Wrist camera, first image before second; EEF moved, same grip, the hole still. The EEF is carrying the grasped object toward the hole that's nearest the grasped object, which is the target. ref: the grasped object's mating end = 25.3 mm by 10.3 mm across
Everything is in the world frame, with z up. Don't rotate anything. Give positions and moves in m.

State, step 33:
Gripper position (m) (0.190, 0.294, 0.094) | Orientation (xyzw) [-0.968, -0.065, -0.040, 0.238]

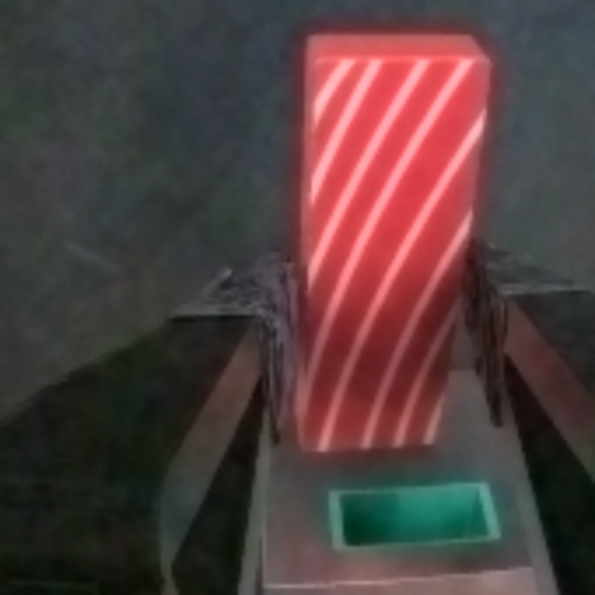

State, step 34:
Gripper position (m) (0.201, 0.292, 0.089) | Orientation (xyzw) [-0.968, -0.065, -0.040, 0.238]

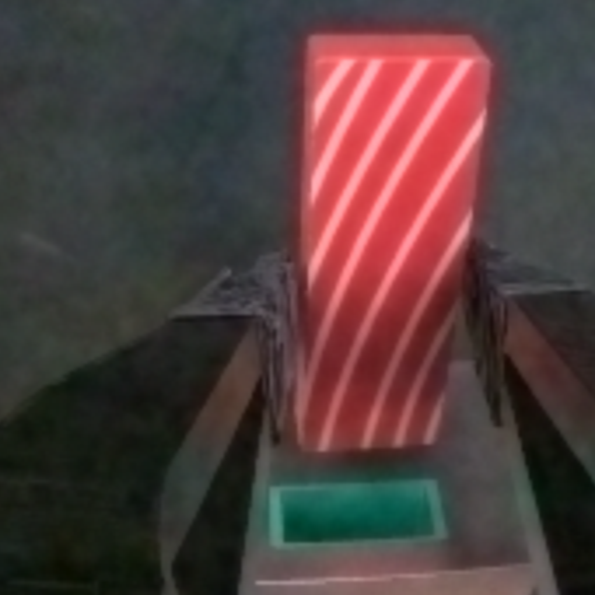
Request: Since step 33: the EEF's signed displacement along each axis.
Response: (0.011, -0.002, -0.005)
